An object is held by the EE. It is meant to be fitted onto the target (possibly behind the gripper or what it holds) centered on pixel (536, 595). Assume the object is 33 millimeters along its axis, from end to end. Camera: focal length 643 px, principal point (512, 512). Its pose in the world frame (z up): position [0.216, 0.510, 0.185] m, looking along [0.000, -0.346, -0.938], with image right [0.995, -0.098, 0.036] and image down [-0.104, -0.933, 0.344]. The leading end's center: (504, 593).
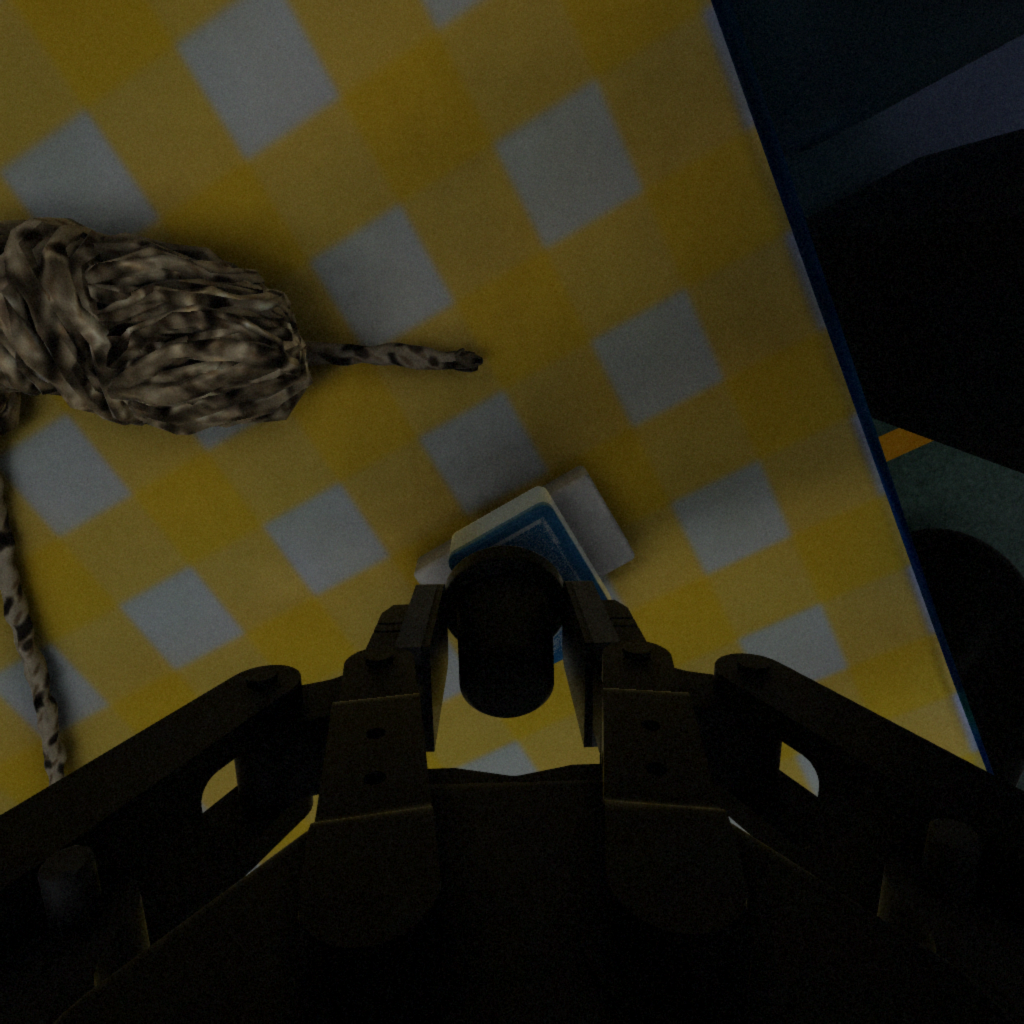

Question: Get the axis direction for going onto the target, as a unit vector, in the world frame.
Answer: [0.00, 0.00, -1.00]
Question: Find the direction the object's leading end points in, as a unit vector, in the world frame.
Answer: [0.02, 0.17, -0.98]
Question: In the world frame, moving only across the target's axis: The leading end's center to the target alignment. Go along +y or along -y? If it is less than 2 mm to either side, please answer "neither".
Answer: -y
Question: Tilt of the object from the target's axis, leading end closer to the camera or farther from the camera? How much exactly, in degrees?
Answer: closer, 10 degrees
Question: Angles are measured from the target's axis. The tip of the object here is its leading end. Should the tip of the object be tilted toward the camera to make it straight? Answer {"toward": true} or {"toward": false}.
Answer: {"toward": false}
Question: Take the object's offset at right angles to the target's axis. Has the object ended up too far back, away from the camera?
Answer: No
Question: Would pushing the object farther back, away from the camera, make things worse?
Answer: No
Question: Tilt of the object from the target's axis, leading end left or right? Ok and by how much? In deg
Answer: right, 1 degree
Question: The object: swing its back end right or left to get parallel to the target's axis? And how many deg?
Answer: right, 1 degree
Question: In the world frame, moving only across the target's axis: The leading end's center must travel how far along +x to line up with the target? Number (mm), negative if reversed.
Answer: 8
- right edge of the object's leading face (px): (564, 588)
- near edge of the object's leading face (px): (498, 543)
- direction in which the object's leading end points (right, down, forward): [-0.03, -0.50, 0.86]
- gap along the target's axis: 5 mm
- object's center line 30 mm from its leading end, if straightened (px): (508, 659)
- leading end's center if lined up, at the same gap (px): (537, 603)
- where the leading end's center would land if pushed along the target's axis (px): (504, 585)
